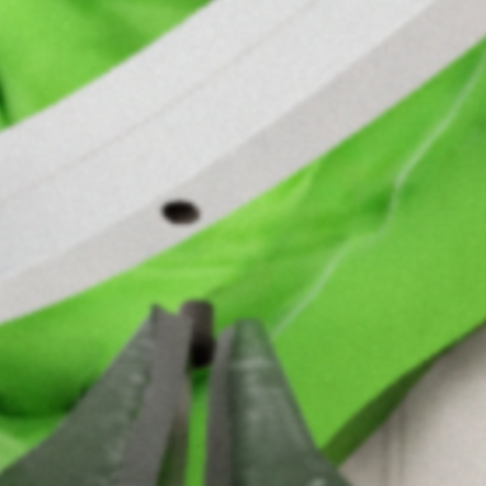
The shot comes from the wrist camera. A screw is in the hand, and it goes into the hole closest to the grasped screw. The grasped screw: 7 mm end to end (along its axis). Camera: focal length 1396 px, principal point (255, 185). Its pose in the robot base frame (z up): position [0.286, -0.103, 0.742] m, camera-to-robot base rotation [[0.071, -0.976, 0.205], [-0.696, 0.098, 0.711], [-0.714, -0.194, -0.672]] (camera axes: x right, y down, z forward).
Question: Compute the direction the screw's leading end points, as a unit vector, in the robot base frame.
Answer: [0.78, 0.50, -0.38]

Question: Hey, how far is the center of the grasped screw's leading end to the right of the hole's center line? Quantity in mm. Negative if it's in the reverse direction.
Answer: 3.0

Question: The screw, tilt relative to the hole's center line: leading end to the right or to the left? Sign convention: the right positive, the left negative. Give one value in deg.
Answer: -3

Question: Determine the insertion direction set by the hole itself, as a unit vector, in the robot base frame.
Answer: [0.88, 0.34, -0.32]

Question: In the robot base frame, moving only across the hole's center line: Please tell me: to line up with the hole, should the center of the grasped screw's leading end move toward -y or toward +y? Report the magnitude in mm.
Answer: -y, 2.2 mm

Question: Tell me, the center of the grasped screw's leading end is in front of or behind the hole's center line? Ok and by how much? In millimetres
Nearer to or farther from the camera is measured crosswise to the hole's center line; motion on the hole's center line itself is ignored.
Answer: Behind, 6.1 mm

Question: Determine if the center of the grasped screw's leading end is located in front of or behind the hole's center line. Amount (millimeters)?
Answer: Behind, 6.1 mm

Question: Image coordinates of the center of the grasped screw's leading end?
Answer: (196, 311)

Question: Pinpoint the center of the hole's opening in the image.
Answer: (181, 212)

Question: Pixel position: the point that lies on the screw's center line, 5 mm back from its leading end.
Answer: (196, 343)

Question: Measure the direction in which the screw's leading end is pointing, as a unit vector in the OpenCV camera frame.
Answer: [-0.02, -0.63, 0.77]

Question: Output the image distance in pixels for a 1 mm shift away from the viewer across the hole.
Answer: 5.4

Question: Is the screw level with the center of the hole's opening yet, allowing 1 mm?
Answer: No

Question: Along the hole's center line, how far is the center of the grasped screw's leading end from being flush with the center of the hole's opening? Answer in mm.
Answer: 9.1 mm

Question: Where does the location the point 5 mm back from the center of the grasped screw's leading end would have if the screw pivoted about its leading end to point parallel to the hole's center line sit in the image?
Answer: (192, 349)

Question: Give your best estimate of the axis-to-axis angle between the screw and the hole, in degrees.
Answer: 12°
